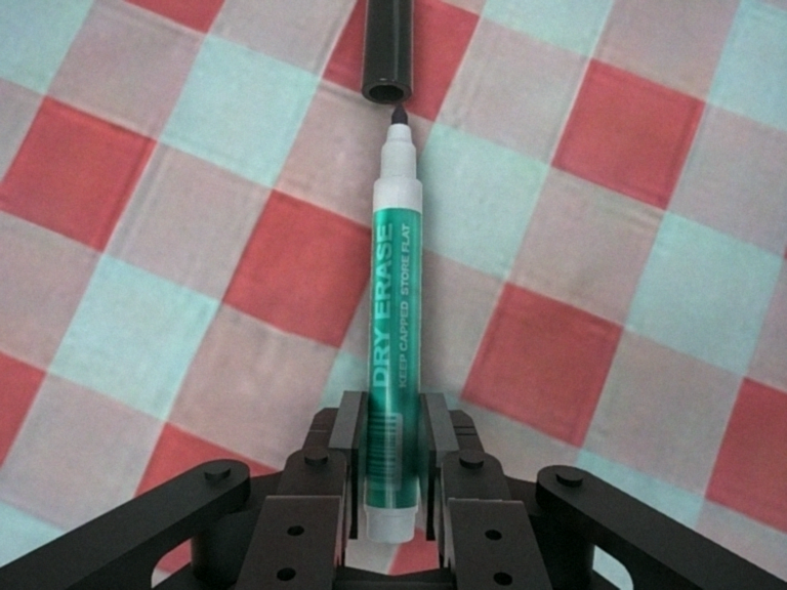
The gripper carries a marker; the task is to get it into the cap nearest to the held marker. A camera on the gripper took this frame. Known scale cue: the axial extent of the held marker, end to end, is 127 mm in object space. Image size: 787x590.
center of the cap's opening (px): (386, 93)
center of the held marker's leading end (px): (399, 104)
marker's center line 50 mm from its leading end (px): (396, 260)
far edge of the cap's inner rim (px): (386, 101)
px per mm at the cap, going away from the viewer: 1.5
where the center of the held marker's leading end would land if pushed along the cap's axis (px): (400, 91)
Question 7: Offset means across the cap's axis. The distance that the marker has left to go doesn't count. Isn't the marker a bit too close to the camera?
Yes
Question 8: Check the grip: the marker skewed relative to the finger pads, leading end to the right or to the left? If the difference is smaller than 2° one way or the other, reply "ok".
ok
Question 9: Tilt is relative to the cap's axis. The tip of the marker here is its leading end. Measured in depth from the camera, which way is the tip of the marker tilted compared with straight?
Away from the camera
